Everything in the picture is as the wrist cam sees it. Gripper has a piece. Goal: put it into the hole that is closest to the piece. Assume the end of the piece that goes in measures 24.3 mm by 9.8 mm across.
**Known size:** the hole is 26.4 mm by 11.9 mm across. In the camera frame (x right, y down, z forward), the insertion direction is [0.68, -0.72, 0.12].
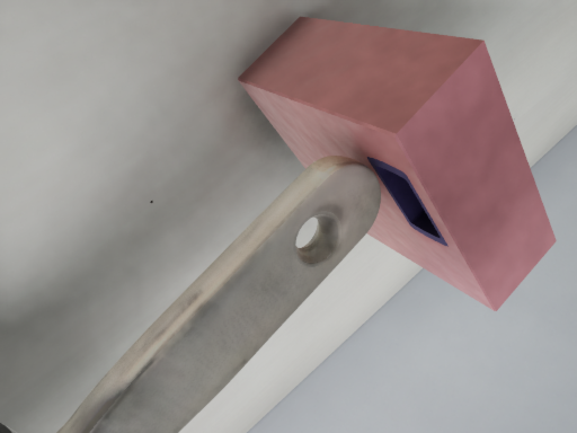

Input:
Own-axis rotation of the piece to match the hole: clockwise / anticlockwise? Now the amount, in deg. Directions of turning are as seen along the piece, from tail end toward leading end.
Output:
clockwise, 1°

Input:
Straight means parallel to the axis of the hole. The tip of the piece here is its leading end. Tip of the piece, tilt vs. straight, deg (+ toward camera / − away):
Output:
-4°
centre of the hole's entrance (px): [408, 203]
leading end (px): [366, 170]
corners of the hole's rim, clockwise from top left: [373, 163], [405, 177], [442, 240], [411, 224]
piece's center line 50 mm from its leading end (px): [235, 308]
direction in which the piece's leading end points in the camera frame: [0.68, -0.70, 0.19]

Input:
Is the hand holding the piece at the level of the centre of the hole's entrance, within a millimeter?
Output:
yes
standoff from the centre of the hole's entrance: 0.8 mm
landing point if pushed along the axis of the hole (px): [368, 168]
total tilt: 4°
